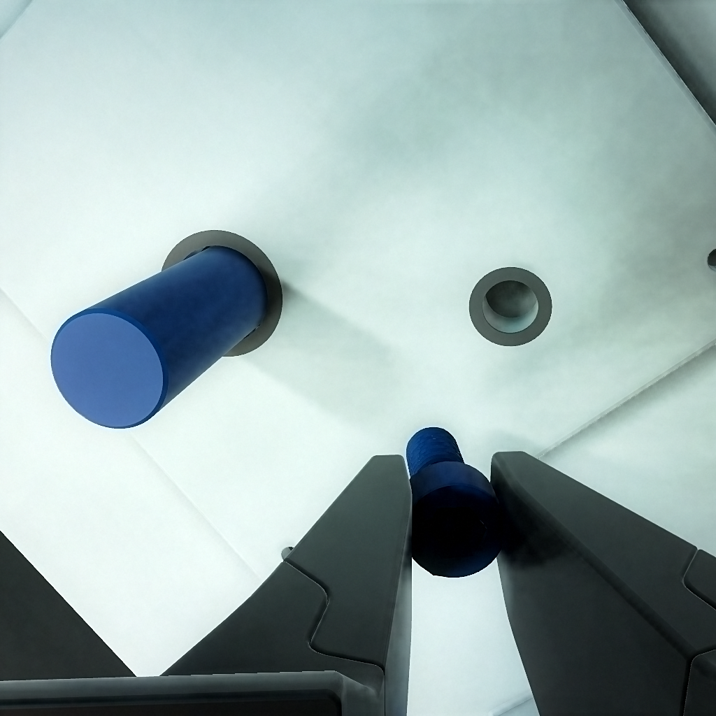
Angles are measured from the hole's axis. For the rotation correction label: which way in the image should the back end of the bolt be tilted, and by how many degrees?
Left, 11.7°

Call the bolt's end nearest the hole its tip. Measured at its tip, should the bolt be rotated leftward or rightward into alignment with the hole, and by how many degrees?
Rightward, 11.7°

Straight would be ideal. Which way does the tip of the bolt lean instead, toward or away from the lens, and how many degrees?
Away from the lens, 6.2°

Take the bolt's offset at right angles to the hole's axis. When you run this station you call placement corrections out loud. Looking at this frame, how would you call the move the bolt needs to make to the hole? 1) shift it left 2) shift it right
2

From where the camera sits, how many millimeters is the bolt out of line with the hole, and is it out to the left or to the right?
7.2 mm, to the left

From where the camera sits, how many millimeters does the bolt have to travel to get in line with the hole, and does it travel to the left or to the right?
7.2 mm, to the right

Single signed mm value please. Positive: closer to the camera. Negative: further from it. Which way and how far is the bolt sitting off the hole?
-21.5

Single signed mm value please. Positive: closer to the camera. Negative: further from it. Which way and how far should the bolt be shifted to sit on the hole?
21.5
